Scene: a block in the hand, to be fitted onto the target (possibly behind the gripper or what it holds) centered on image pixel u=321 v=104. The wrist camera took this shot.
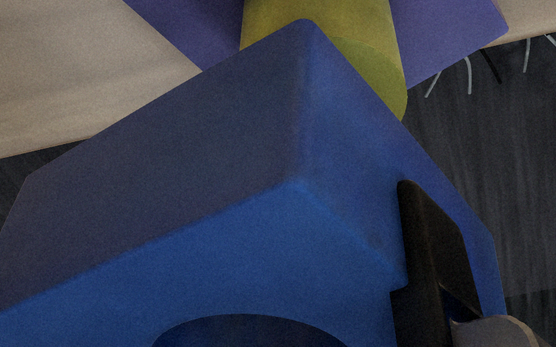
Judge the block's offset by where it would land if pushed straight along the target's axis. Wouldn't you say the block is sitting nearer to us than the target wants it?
No
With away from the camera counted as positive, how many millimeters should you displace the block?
-16.2 mm
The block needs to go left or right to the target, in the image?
Right
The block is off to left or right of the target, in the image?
Left
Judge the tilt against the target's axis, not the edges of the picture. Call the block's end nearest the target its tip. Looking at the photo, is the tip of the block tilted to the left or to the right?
To the right.
